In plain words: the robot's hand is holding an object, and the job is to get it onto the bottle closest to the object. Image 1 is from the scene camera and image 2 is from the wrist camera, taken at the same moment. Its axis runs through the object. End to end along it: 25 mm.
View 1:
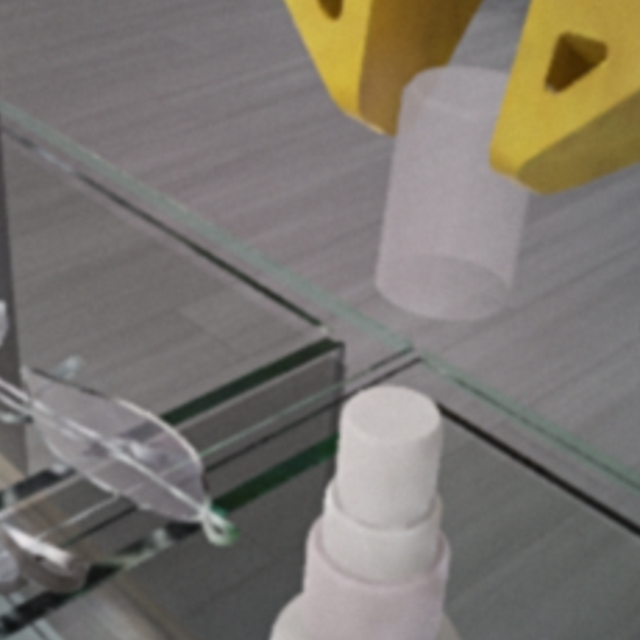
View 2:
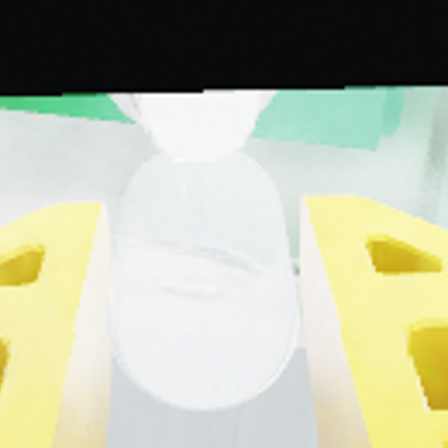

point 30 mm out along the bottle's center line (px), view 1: [420, 195]

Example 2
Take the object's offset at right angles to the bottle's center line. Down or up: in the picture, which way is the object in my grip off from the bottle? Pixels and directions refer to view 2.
down
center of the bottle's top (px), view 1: [393, 412]
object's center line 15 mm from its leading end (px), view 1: [461, 171]

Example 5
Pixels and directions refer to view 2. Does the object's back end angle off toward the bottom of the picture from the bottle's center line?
yes

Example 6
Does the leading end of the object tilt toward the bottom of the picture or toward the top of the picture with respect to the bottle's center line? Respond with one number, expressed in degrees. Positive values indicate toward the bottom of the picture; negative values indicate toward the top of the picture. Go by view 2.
-3
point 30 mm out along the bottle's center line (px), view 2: [202, 187]
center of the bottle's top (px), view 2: [199, 111]
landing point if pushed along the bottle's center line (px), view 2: [199, 180]
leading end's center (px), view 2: [200, 221]
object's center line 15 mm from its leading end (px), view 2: [202, 280]
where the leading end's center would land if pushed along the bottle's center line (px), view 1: [428, 385]
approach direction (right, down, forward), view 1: [-0.03, 0.83, 0.55]
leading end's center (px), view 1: [442, 285]

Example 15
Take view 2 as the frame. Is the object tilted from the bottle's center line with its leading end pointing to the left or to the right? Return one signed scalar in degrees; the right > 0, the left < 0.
0
